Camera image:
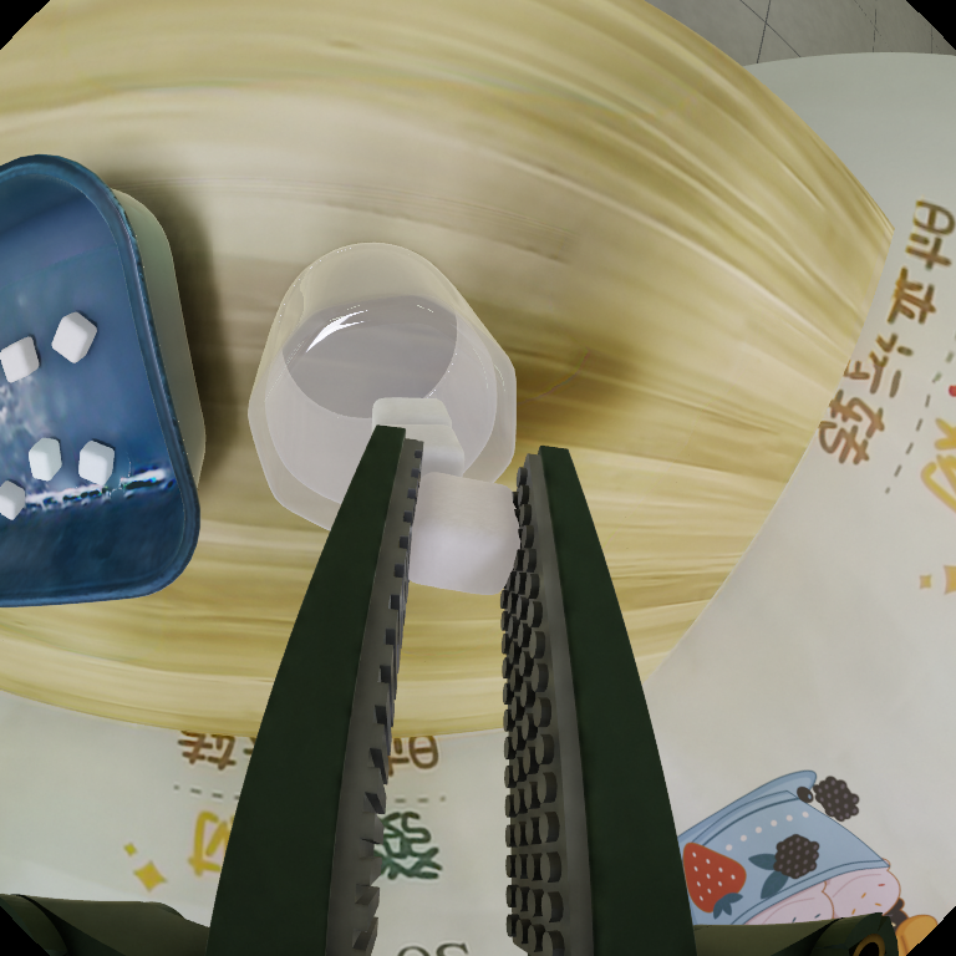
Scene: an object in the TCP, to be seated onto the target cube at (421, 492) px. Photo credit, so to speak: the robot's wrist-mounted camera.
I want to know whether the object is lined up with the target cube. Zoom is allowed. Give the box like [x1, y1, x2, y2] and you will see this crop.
[280, 380, 570, 670]
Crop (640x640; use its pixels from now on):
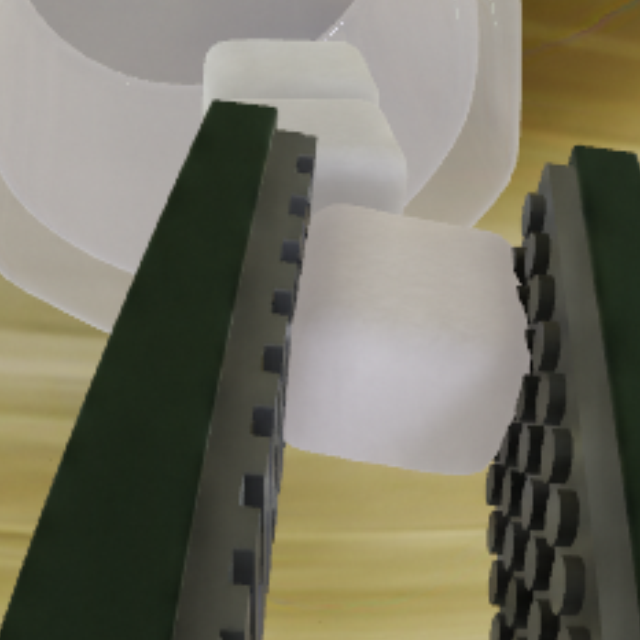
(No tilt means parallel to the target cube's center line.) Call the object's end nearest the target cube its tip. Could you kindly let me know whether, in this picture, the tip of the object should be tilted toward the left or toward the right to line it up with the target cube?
The tip should be tilted toward the left.
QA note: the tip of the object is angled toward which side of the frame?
Right
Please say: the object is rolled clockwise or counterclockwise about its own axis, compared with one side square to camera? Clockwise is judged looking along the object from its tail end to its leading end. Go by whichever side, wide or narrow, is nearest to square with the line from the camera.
Clockwise
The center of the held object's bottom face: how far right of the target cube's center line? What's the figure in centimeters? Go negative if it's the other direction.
0.63
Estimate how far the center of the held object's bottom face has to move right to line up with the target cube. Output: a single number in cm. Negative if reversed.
-0.63
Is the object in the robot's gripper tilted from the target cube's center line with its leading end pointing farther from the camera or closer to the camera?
Farther
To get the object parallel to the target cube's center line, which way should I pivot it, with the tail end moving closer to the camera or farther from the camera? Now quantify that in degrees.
4 degrees farther
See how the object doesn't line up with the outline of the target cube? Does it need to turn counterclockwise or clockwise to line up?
counterclockwise
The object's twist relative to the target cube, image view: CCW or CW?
CW
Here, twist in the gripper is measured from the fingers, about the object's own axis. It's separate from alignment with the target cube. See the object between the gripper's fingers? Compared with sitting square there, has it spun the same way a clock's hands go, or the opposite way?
It has spun the same way as a clock's hands, by 5°.
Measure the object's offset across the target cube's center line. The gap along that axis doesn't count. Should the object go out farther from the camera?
No
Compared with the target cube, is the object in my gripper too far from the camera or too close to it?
It's too far from the camera.
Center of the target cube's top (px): [311, 248]
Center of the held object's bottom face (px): [401, 270]
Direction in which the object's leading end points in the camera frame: [-0.02, -0.55, 0.84]
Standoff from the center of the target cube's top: 0.47 cm
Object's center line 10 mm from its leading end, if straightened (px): [435, 352]
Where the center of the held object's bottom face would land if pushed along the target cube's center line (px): [388, 237]
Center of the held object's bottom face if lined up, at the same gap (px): [321, 282]
